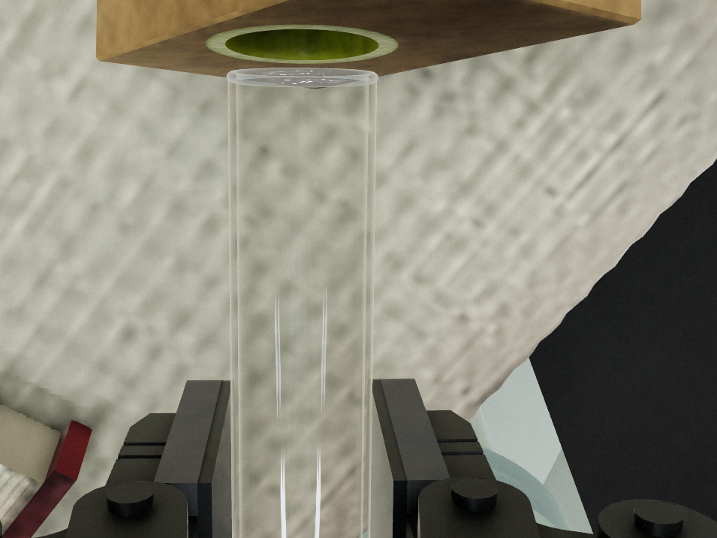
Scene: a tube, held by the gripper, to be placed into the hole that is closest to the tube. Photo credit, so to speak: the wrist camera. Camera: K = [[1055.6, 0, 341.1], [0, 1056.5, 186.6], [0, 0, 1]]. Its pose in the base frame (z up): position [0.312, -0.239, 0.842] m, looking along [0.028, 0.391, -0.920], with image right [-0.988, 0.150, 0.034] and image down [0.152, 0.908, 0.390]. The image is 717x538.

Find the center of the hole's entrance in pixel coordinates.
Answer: [302, 45]
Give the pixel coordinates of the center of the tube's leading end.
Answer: [302, 71]
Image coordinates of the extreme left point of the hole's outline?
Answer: [225, 45]
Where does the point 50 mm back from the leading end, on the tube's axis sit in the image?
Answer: [301, 425]
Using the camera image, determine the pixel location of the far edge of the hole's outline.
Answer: [302, 60]
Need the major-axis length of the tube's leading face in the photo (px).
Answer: 152 px
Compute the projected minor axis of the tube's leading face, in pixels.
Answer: 9 px
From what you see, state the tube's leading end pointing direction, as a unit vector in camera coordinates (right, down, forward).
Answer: [0.01, -0.99, -0.17]
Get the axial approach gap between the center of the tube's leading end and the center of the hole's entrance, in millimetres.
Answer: 4.4 mm
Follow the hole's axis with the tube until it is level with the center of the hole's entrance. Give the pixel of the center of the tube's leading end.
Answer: [302, 39]
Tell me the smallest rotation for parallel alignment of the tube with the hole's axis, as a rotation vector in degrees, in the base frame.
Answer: [13, -2, 0]
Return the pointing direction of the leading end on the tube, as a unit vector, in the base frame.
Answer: [-0.16, -0.96, -0.23]
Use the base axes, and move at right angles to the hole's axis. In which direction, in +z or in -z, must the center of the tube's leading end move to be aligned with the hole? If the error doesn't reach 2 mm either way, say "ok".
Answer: -z
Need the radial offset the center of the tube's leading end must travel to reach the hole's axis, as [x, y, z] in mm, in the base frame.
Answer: [0.4, 1.9, -3.8]
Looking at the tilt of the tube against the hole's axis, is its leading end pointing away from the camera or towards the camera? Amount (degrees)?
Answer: Towards, 14°
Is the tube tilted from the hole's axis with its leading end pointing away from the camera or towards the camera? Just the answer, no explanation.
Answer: Towards
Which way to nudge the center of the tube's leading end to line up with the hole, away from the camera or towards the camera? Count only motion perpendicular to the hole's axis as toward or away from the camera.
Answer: Away
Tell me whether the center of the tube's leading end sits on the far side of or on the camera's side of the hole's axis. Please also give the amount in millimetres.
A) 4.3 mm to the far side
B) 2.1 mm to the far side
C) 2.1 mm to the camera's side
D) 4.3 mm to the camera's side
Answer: D
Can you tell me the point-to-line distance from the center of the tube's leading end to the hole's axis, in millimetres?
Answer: 4.3 mm
